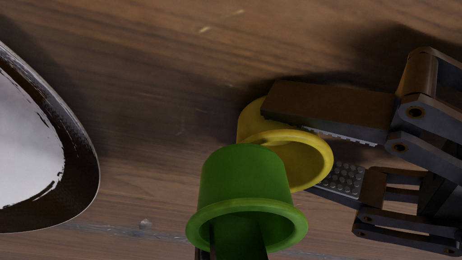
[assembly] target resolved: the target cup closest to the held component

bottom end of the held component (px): [242, 166]
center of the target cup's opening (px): [279, 168]
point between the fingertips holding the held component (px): [227, 239]
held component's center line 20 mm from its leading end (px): [244, 203]
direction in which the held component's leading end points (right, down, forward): [-0.03, -0.75, 0.66]
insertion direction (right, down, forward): [0.00, -0.75, 0.66]
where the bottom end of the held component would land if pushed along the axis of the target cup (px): [242, 155]
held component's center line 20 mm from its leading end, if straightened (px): [243, 203]

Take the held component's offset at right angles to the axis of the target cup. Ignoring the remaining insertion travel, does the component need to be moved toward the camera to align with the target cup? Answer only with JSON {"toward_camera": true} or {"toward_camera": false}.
{"toward_camera": false}

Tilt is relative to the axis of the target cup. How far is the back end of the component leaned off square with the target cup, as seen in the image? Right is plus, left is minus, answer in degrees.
2°

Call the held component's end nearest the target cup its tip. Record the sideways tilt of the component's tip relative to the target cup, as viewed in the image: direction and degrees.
Left, 2°
